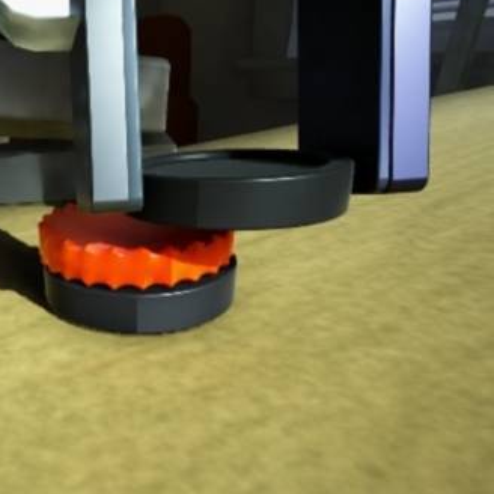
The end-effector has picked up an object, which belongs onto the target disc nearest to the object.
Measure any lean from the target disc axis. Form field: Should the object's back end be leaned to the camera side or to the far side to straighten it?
The back end should be leaned 4° to the camera side.
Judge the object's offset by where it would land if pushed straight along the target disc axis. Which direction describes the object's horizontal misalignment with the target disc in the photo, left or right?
Right
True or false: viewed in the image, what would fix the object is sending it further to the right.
False
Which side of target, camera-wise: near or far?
Near.
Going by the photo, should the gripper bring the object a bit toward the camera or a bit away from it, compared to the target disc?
A bit away from the camera, 5.0 mm.
